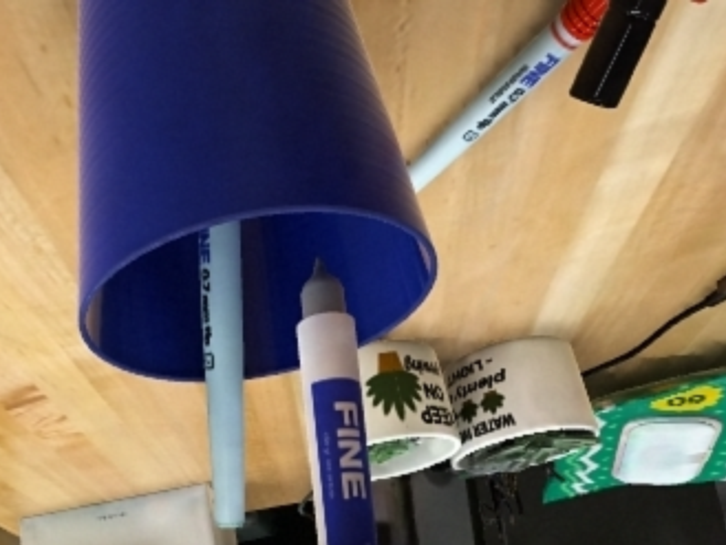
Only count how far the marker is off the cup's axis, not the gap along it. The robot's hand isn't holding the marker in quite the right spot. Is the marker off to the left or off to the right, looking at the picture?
It's off to the right.
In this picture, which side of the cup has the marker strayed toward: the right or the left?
It has strayed toward the right.
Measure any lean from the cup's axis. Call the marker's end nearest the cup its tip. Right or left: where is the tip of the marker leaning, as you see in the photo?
right
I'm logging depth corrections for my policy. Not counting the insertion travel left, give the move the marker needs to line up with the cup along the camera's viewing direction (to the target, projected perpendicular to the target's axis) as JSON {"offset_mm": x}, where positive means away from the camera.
{"offset_mm": 19}
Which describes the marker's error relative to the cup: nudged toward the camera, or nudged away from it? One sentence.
It's nudged toward the camera.
